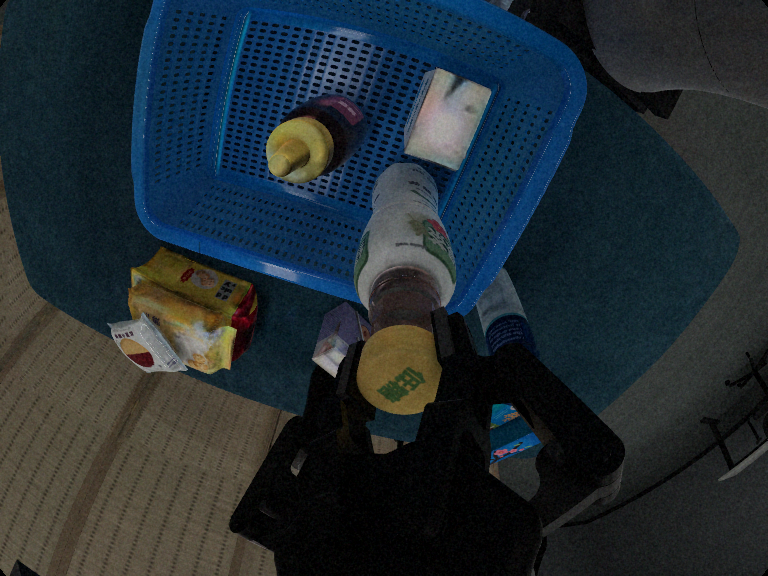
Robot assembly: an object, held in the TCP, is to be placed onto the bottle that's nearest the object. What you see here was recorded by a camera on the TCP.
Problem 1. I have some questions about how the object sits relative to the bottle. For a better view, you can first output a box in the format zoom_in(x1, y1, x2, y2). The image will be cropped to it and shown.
zoom_in(310, 290, 470, 450)
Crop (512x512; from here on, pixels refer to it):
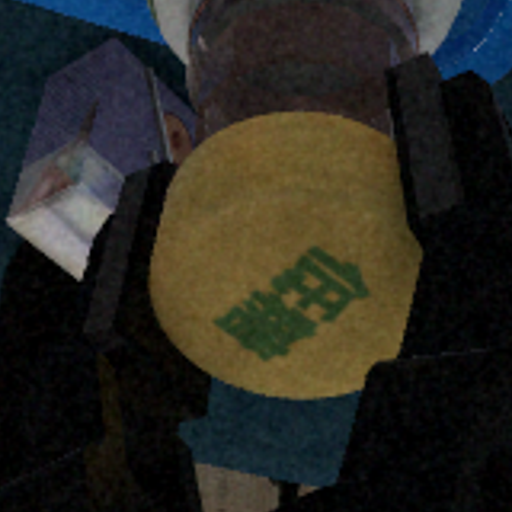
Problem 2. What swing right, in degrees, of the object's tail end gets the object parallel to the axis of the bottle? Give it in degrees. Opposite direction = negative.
2.1
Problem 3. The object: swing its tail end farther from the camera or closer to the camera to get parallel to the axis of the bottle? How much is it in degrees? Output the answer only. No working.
Farther, 10.4°
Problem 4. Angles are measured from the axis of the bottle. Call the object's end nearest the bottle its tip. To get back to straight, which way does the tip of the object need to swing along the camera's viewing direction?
Toward the camera
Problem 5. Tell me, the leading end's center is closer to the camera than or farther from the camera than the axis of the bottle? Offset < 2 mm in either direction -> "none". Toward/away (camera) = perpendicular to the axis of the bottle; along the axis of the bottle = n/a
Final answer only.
none
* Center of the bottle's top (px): [302, 137]
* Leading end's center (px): [301, 227]
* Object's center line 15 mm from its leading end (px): [296, 295]
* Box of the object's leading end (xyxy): [164, 110, 440, 327]
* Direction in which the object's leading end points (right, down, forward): [0.10, -0.43, 0.90]
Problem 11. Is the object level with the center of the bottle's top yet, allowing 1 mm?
No
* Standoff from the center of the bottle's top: 18.4 mm
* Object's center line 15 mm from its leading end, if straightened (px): [300, 309]
